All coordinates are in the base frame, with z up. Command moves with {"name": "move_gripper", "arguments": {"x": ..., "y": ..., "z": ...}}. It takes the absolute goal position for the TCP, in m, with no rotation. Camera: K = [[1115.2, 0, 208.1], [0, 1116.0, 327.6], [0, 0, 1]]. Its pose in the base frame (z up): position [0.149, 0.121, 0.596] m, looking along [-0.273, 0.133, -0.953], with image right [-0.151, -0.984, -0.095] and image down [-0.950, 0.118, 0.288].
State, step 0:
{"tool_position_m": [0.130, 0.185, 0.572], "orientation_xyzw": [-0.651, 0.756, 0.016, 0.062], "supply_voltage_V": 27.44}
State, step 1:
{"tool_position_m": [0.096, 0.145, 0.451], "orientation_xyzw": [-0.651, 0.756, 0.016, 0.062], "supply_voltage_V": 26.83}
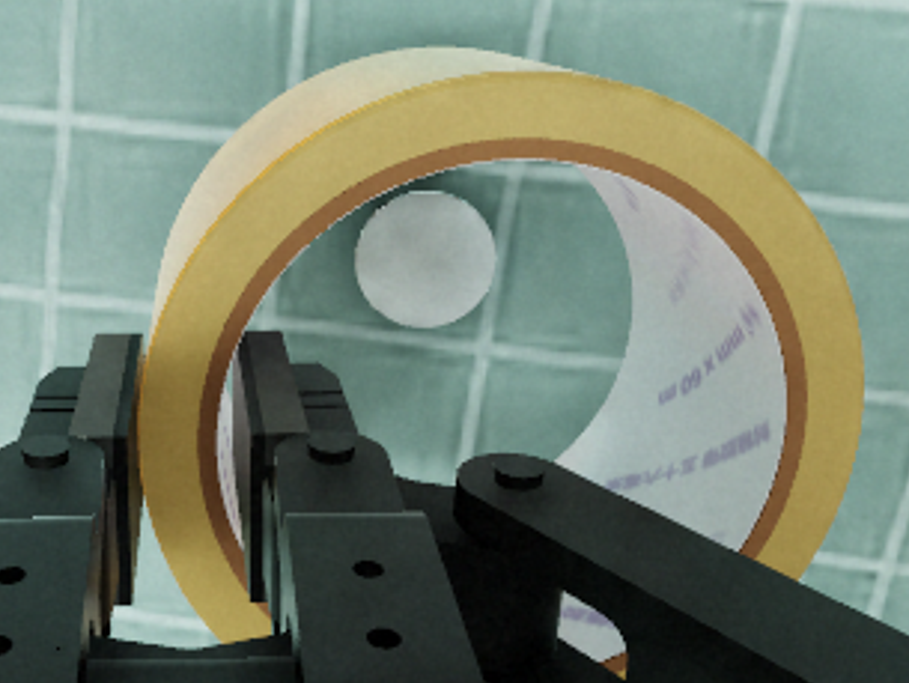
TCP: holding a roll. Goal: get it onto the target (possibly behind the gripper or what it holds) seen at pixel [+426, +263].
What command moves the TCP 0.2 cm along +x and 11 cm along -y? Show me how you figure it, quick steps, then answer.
Now at [0.096, 0.145, 0.451]
Move by [0.002, -0.110, 0.000]
x: 0.096 + 0.002 = 0.098
y: 0.145 - 0.110 = 0.035
z: 0.451 + 0.000 = 0.451
Final answer: {"name": "move_gripper", "arguments": {"x": 0.098, "y": 0.035, "z": 0.451}}
